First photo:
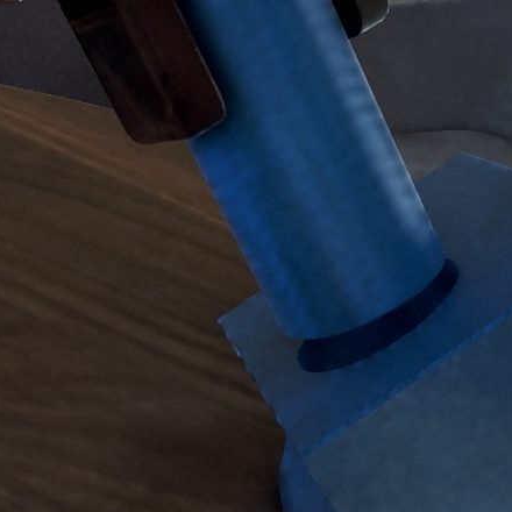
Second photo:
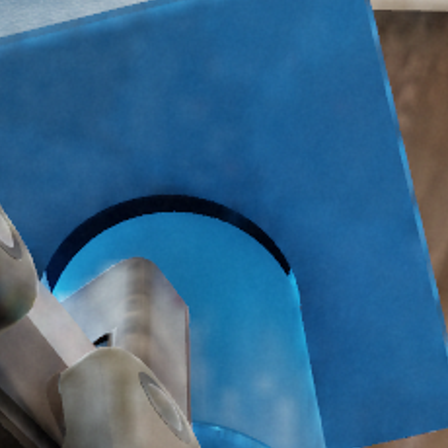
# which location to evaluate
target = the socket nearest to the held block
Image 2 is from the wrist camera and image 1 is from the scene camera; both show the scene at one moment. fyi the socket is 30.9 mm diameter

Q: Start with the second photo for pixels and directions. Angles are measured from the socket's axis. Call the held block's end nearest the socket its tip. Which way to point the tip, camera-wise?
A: Toward the camera.
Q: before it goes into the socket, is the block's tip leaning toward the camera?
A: no
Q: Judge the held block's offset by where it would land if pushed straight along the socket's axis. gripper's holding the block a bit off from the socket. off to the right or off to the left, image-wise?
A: to the right
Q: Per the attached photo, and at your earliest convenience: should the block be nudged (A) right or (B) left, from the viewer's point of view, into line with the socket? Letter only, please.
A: B
